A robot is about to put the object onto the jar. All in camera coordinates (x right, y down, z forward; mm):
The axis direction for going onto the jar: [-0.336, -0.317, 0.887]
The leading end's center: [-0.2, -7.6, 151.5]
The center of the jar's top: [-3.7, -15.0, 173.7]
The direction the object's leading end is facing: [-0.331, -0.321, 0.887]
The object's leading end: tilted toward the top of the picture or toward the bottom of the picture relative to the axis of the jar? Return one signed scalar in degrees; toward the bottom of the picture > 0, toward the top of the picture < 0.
0
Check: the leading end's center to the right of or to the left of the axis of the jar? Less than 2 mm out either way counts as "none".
Left
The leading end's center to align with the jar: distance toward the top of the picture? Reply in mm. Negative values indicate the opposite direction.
-0.5
